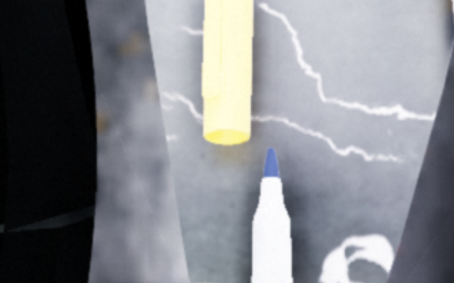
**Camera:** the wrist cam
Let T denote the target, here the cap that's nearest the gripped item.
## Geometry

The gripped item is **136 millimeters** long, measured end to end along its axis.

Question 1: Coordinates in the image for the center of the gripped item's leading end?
[271, 147]
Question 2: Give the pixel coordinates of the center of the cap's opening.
[226, 137]
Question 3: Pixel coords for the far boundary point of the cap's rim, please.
[227, 143]
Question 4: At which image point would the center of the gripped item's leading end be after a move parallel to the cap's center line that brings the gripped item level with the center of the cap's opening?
[271, 134]
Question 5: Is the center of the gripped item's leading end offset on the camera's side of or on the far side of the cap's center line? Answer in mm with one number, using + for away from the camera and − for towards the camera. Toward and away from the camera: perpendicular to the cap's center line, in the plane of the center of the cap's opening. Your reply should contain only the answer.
-2.3
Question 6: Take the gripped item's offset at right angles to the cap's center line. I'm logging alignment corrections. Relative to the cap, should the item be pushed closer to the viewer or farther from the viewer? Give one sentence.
It should be pushed farther from the viewer.
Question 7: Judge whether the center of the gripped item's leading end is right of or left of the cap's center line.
right
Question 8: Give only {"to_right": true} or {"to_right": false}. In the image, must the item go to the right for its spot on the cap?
{"to_right": false}
